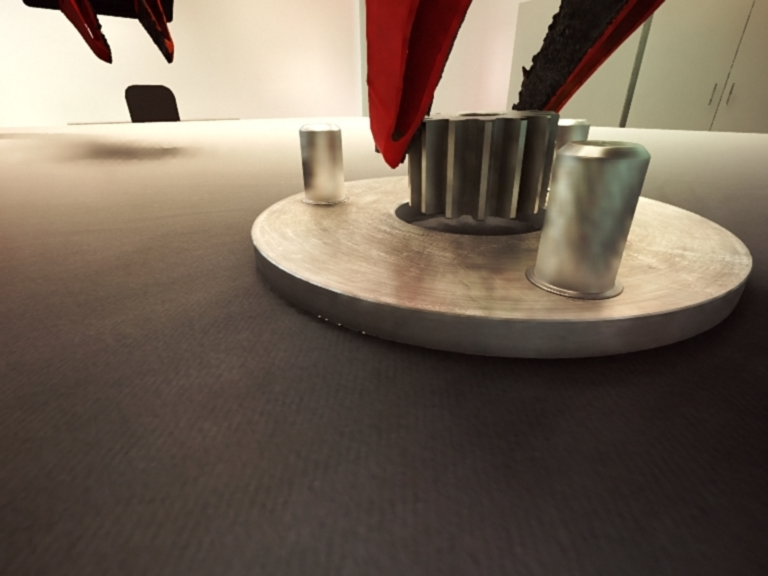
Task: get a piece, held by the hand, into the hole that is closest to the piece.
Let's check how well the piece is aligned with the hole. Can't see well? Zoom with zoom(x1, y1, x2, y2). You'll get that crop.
zoom(320, 40, 600, 320)
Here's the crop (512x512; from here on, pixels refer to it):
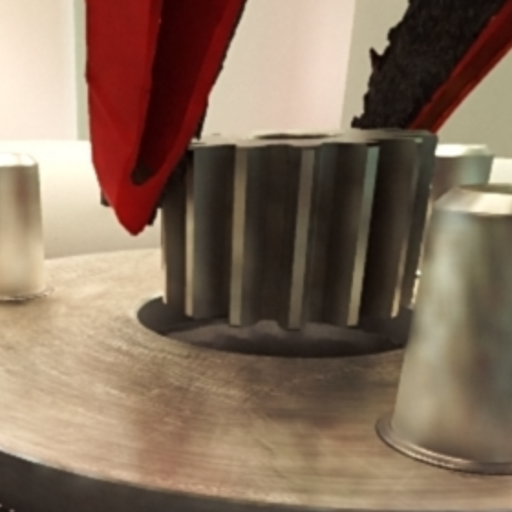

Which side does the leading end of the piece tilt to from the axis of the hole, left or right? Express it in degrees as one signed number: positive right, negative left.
1

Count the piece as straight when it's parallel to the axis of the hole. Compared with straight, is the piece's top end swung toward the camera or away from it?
The top end is swung toward the camera.

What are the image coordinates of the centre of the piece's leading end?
(282, 294)

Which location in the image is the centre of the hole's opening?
(278, 312)

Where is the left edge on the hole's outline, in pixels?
(138, 305)

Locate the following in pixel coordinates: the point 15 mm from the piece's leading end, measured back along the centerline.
(288, 204)

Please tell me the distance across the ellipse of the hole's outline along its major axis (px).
295

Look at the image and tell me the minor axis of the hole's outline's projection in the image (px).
74

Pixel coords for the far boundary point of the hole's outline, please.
(281, 281)

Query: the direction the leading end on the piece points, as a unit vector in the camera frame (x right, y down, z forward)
[0.04, 0.89, 0.46]

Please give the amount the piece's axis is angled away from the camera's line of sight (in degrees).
75

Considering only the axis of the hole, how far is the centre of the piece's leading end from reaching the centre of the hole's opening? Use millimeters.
3 mm

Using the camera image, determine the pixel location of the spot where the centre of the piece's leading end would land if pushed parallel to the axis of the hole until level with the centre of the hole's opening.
(280, 312)
